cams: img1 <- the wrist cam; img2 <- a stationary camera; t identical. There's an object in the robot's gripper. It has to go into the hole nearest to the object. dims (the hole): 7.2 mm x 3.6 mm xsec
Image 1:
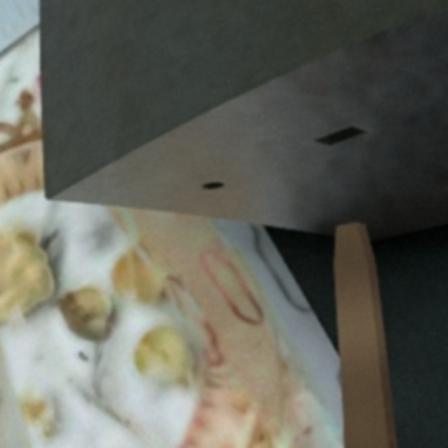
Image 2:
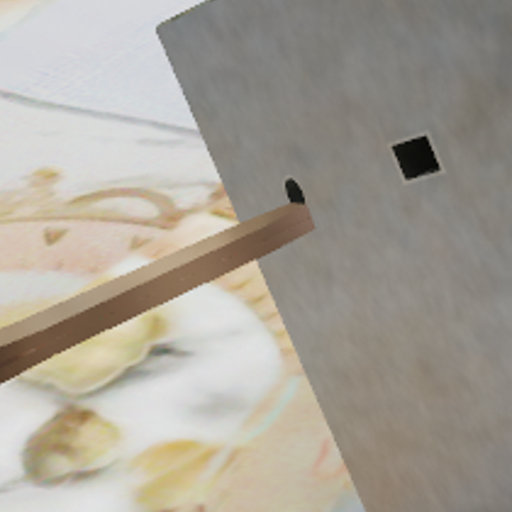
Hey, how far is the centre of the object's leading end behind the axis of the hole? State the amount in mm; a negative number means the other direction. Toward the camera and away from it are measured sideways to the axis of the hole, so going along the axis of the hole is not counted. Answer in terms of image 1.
0.9
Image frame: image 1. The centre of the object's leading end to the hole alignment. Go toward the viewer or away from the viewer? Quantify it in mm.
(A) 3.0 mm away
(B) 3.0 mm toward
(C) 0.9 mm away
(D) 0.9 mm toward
D
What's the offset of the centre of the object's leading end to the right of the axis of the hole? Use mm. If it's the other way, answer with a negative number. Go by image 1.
0.1
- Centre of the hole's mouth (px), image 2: [416, 158]
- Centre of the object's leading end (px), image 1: [350, 225]
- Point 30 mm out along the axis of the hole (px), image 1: [361, 344]
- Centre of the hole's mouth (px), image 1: [340, 136]
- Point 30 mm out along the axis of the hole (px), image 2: [142, 277]
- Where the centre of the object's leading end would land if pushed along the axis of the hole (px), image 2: [416, 166]
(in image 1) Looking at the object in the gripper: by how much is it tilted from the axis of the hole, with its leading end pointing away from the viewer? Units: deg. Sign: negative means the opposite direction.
-1
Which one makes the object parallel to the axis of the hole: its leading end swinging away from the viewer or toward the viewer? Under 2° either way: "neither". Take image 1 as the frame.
neither
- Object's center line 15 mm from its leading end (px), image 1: [361, 331]
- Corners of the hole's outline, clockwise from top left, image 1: [312, 140], [351, 126], [368, 131], [329, 145]
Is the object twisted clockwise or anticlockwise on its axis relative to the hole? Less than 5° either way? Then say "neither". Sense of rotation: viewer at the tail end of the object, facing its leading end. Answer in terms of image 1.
Clockwise
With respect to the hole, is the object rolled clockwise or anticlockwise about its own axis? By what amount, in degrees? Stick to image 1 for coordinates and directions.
10° clockwise
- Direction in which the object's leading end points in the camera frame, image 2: [0.73, -0.43, 0.54]
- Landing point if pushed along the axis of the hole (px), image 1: [341, 138]
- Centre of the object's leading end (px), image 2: [303, 215]
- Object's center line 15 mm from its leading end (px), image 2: [162, 280]
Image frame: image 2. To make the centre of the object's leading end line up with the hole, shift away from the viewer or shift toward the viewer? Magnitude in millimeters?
0.5 mm toward
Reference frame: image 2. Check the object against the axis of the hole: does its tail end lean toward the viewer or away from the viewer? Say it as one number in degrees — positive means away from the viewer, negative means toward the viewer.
1
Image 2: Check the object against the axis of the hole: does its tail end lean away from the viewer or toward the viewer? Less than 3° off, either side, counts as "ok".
ok
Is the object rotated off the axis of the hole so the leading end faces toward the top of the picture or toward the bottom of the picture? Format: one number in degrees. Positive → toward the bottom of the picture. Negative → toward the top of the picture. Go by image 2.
-1
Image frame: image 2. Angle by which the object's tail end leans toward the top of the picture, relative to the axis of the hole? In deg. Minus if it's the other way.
-1
